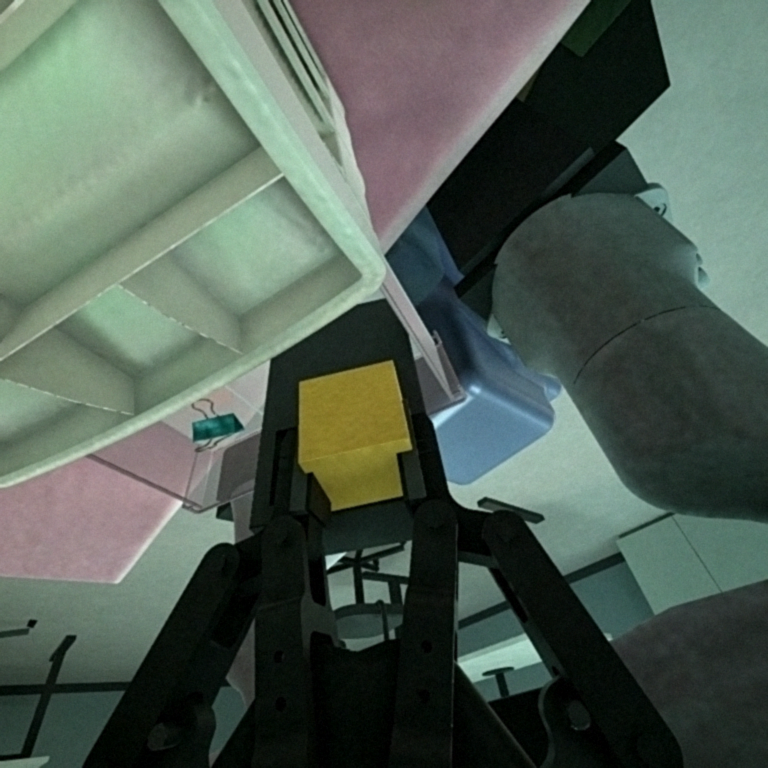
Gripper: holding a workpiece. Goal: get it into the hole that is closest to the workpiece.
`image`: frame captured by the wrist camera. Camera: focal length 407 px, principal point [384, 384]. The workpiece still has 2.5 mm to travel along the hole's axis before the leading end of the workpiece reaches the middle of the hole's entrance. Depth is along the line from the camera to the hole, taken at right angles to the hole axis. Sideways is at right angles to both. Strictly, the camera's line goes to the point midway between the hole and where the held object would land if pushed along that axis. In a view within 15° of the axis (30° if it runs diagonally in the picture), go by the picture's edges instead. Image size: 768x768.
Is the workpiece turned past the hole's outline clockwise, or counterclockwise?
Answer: counterclockwise
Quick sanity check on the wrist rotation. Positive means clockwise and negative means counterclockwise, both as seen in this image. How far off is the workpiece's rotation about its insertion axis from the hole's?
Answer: -2°
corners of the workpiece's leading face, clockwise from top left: [327, 435], [406, 417], [423, 491], [330, 511]
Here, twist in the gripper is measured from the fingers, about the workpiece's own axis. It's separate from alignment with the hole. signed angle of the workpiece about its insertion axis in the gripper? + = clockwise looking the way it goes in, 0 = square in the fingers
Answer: -6°
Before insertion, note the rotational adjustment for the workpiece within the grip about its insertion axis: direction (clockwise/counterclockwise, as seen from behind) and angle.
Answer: Clockwise, 6°
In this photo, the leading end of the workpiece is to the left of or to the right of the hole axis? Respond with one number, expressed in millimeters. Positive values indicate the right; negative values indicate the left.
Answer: 20
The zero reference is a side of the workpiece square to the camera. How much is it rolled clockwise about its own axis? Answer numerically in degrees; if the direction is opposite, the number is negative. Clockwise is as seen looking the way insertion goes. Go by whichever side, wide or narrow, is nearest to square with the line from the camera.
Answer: 13
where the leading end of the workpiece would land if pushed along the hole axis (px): [372, 464]
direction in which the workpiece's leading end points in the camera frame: [0.19, 0.65, 0.73]
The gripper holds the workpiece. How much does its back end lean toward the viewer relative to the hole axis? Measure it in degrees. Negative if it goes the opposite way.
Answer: 0
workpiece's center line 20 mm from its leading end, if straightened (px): [359, 432]
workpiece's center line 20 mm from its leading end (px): [359, 432]
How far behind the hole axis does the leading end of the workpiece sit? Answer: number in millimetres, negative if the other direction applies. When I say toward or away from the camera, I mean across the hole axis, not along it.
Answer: -17
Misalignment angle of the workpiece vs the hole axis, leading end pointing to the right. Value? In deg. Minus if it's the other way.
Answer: 0
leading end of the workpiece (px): [371, 461]
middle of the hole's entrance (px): [314, 457]
